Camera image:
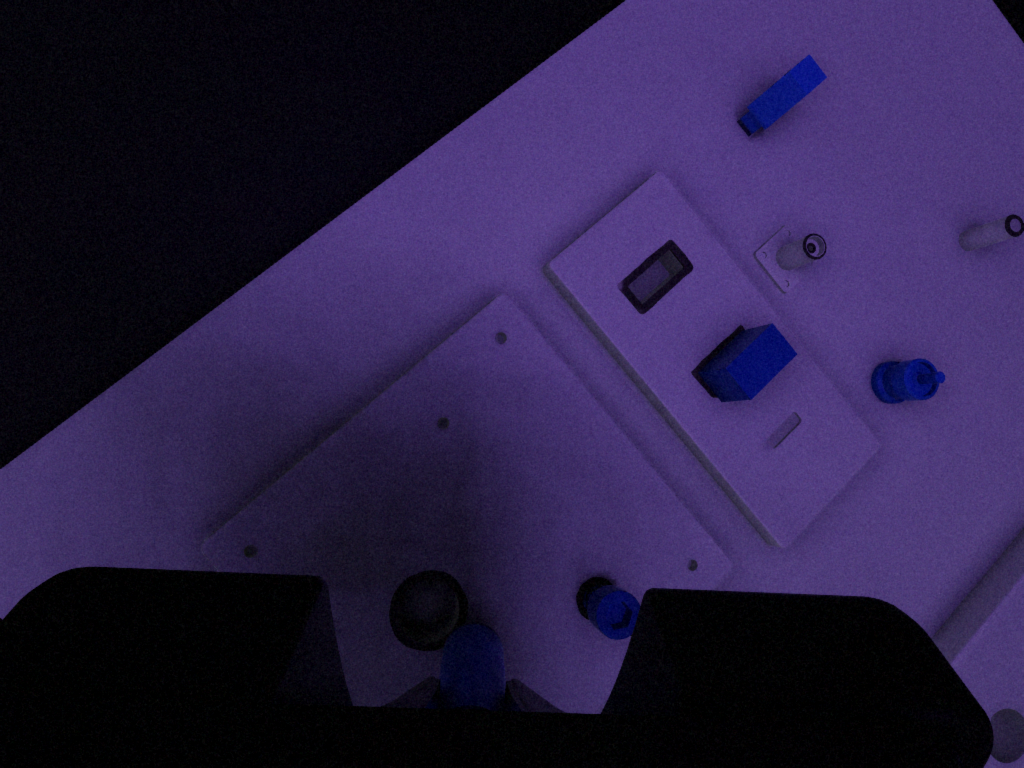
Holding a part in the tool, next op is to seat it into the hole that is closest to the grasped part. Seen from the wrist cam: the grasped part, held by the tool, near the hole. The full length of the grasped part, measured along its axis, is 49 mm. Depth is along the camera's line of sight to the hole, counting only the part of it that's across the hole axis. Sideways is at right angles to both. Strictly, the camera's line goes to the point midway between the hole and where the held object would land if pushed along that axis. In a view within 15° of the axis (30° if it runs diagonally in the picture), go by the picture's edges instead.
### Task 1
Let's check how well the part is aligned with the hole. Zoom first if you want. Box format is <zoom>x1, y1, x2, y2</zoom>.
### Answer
<zoom>360, 480, 630, 750</zoom>
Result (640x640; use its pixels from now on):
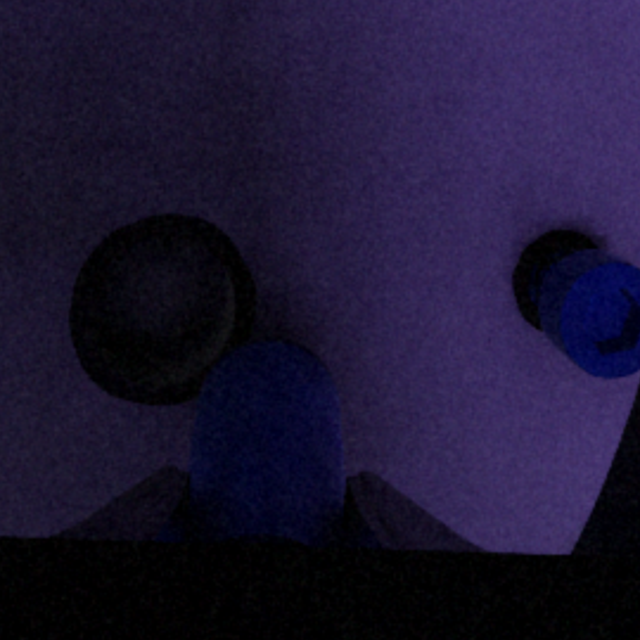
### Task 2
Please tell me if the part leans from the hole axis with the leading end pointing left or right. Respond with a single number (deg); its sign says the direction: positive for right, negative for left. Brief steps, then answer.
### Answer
Leading end at (268,406)
30 mm back along its center line: (264,526)
If it were straight, that would be at (317,502)
The difference has a component of 58.4 px left
At about 10.8 px/mm, that's 58.4 / 10.8 = 5.4 mm
Its rear end leans asin(5.4 / 30) = 10° that way, so its leading end points right
=> 10
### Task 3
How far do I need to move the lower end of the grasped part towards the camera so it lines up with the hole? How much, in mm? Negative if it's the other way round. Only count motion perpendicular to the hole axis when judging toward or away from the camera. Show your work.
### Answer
Leading end at (268,406), hole at (163,311)
Gap along the axis ≈ 7.9 mm
Pushed straight in, it lands at (258,385)
Its miss has a component of 109.9 px away from the camera
Scale that way ≈ 8.44 px/mm
Offset = 109.9 / 8.44 = 13.0 mm
=> 13.0
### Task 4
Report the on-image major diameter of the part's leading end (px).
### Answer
143
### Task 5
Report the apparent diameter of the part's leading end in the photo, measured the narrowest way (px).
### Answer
140
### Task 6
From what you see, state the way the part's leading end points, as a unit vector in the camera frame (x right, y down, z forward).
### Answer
[-0.04, 0.01, 1.00]
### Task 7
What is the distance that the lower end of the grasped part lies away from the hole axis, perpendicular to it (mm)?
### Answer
14.6
